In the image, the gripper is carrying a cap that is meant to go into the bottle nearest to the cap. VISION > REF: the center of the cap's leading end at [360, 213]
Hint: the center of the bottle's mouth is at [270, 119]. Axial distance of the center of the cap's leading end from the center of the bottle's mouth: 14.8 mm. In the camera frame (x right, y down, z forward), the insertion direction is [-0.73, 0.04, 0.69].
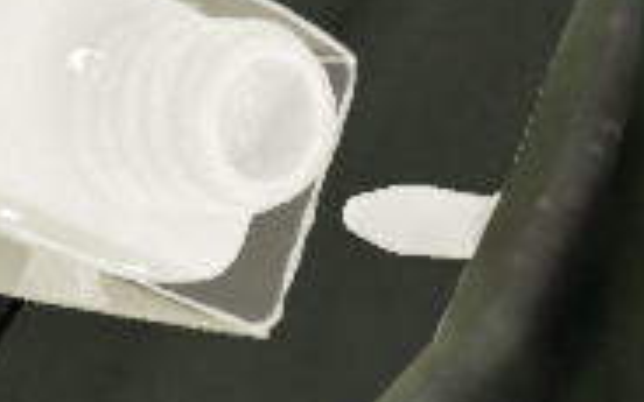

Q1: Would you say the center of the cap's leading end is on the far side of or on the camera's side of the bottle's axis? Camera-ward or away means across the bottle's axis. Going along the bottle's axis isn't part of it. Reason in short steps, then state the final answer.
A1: Leading end at [360, 213], bottle at [270, 119]
Gap along the axis ≈ 14.8 mm
Pushed straight in, it lands at [196, 199]
Its miss has a component of 66.0 px towards the camera
Scale that way ≈ 13.73 px/mm
Offset = 66.0 / 13.73 = 4.8 mm
Answer: camera's side
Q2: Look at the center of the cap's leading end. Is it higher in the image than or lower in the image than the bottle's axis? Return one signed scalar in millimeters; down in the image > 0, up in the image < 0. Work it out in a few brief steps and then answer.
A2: Leading end at [360, 213], bottle at [270, 119]
Gap along the axis ≈ 14.8 mm
Pushed straight in, it lands at [196, 199]
Its miss has a component of 85.1 px down in the image
Scale that way ≈ 17.22 px/mm
Offset = 85.1 / 17.22 = 4.9 mm
Answer: 4.9
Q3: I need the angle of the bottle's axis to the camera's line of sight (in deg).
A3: 38 degrees
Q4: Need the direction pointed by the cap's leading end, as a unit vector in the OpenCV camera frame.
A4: [-0.71, 0.02, 0.70]
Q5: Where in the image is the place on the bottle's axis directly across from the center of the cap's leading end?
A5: [434, 128]
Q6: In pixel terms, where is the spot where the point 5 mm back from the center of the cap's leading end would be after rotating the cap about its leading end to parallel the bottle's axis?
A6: [419, 218]
